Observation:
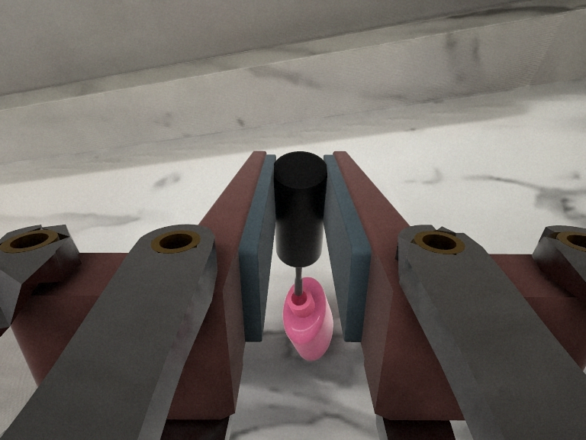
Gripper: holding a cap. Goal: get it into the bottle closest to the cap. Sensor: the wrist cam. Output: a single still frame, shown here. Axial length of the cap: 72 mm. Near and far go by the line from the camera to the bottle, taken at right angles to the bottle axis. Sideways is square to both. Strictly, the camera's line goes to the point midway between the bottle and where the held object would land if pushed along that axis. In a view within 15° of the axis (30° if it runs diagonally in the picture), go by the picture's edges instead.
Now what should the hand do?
Tilt the cap's top 12 degrees left, pivoting on its leading end. Shift the cap 0.0013 m toward the camera. Then slide it straight in.
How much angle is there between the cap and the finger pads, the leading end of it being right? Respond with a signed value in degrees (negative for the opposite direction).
0
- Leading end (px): (298, 292)
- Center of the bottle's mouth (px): (299, 297)
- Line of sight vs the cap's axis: 28 degrees
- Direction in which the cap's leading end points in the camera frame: [0.01, 0.63, 0.77]
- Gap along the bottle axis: 0.0030 m
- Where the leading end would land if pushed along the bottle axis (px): (299, 294)
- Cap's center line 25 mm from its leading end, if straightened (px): (287, 267)
